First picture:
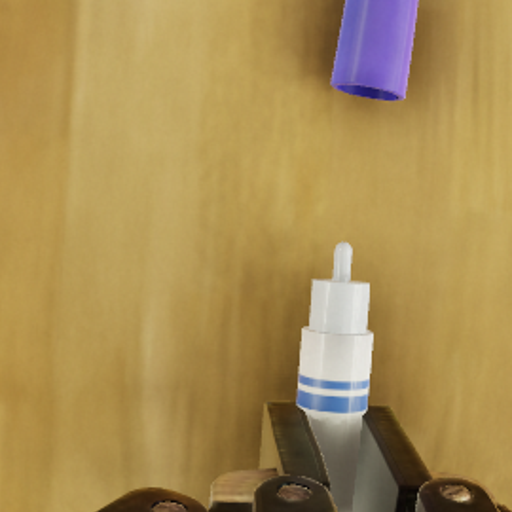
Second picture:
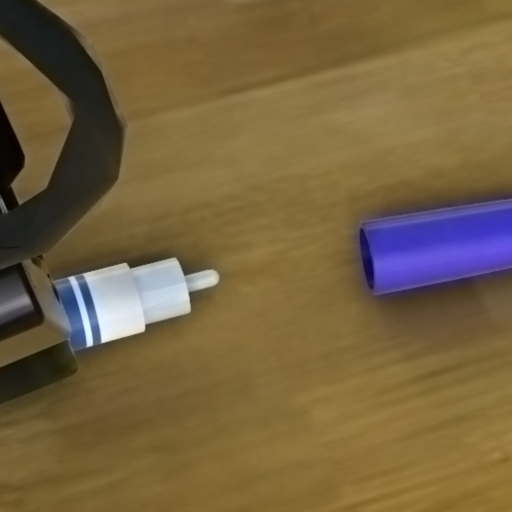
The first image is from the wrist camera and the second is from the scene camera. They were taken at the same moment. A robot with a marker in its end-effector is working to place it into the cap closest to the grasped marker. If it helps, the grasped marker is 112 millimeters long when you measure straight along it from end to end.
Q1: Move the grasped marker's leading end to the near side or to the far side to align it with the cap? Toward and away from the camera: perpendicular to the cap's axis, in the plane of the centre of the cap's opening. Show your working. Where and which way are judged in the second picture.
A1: The second picture: leading end at [219, 275], cap at [366, 258]
The first picture: leading end at [344, 241], cap at [367, 92]
Let g be the gap along the axis, d the offset away from the second picture's camera, and s the offset downward in the second picture
s ≈ -1.8 mm
In the second picture it looks 29.5 mm out along the axis: 0.99 g + 0.15 d = 29.5
In the first picture it looks 0.6 mm across the axis (right is positive): -0.76 d + 0.65 s = 0.6
Solving: g = 30.2 mm, d = -2.3 mm
Answer: far side

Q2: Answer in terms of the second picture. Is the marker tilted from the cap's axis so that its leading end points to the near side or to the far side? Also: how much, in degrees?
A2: 6 degrees to the far side

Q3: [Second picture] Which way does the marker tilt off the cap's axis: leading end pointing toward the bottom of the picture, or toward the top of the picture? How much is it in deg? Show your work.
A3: Leading end at [219, 275]
20 mm back along its center line: [121, 301]
If it were straight, that would be at [119, 293]
The difference has a component of 8.3 px toward the bottom of the picture
At about 5.09 px/mm, that's 8.3 / 5.09 = 1.6 mm
Its back end leans asin(1.6 / 20) = 5° that way, so its leading end points toward the top of the picture
Answer: 5 degrees up

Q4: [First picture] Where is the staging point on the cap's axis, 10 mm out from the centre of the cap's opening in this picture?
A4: [359, 141]

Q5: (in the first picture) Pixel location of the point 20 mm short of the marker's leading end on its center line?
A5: [337, 343]

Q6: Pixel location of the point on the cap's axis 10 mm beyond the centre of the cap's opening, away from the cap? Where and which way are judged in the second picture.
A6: [318, 267]

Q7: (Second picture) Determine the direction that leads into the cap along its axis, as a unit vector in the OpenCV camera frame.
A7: [0.97, -0.18, 0.16]

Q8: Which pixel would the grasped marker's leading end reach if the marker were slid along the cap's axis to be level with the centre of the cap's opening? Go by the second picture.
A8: [367, 249]

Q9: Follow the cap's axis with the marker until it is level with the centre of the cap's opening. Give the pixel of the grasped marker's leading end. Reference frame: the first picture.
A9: [371, 90]

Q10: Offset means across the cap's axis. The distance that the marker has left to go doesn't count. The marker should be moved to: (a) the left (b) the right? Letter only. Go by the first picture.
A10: a

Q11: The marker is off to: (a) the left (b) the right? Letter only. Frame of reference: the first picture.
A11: b
